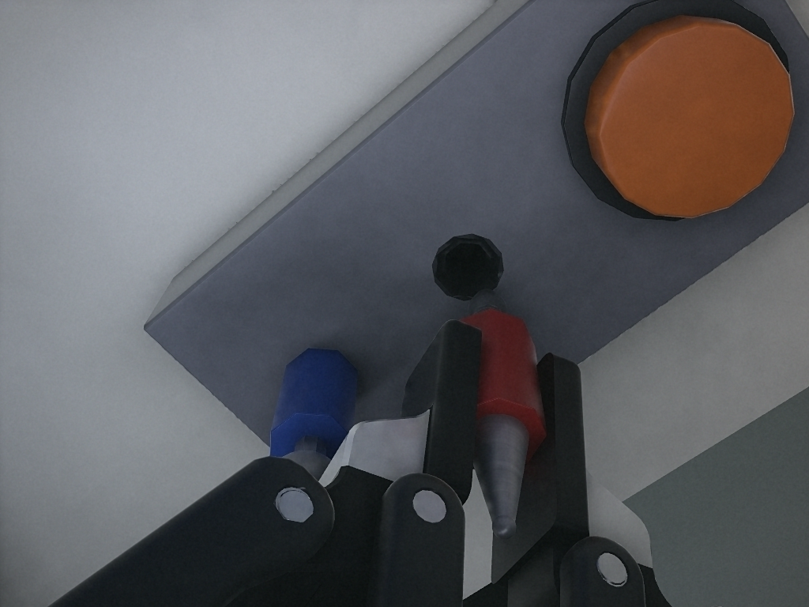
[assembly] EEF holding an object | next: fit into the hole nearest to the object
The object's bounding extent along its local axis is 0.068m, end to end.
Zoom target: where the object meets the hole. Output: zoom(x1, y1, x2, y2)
zoom(410, 200, 580, 370)
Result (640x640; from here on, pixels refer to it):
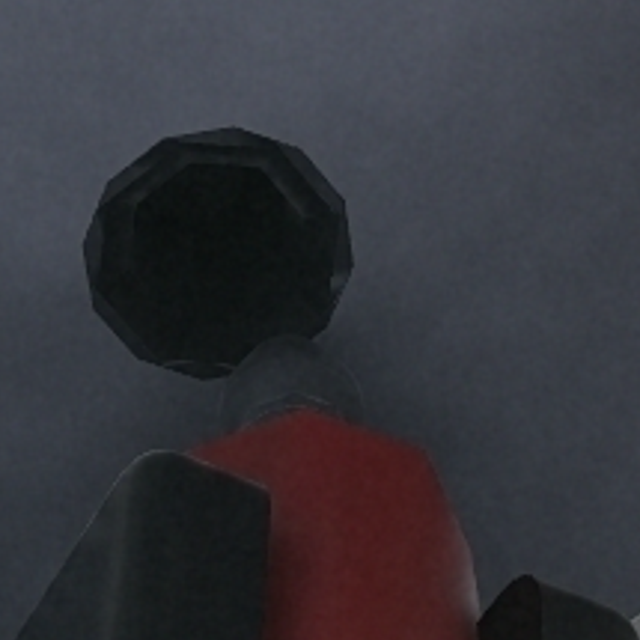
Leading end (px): (288, 370)
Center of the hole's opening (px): (217, 255)
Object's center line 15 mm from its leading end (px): (299, 516)
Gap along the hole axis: 0.0031 m
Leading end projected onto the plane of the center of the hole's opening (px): (282, 349)
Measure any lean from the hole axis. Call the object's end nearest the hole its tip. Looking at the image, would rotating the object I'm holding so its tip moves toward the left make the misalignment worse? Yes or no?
No
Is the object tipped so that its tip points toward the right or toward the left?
Its tip points toward the right.
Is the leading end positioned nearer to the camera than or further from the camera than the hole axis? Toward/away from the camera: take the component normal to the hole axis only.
Further
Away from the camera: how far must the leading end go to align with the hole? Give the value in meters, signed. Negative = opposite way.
-0.0066
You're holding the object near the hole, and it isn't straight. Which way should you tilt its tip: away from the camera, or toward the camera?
away
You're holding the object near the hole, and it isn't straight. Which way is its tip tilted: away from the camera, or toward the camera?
toward
